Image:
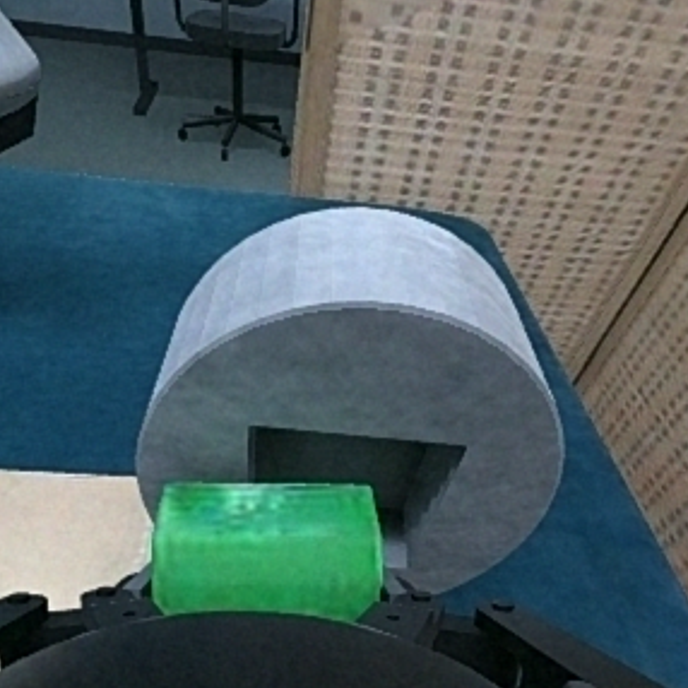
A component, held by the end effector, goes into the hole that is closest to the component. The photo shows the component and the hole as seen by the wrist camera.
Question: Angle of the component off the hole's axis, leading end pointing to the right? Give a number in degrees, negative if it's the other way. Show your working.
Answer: Leading end at (268, 554)
20 mm back along its center line: (268, 597)
If it were straight, that would be at (264, 603)
The difference has a component of 3.9 px to the right
At about 3.11 px/mm, that's 3.9 / 3.11 = 1.3 mm
Its rear end leans asin(1.3 / 20) = 4° that way, so its leading end points to the left
=> -4

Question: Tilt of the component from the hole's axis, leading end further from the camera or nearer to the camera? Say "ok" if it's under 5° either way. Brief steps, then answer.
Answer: If it were straight, the component would be seen about 53° from end-on
It's seen about 43° from end-on
Its rear end leans 53 - 43 = 10° nearer to the camera, so its leading end points further from the camera
=> Further

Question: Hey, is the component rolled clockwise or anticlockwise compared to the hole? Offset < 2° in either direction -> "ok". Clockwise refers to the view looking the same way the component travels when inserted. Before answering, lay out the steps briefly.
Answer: Across its leading end, its midline runs from (178, 554) to (358, 555)
Matched to the hole, that would run from (177, 550) to (357, 559)
So it's rolled about 3° anticlockwise
=> Anticlockwise

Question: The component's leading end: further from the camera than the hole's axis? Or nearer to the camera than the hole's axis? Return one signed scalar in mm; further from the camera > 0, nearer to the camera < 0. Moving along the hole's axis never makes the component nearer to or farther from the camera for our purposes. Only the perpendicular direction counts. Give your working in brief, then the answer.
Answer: Leading end at (268, 554), hole at (341, 508)
Gap along the axis ≈ 10.4 mm
Pushed straight in, it lands at (271, 531)
Its miss has a component of 26.0 px further from the camera
Scale that way ≈ 1.91 px/mm
Offset = 26.0 / 1.91 = 13.6 mm
=> 13.6
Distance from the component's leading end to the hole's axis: 27.7 mm
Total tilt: 10°
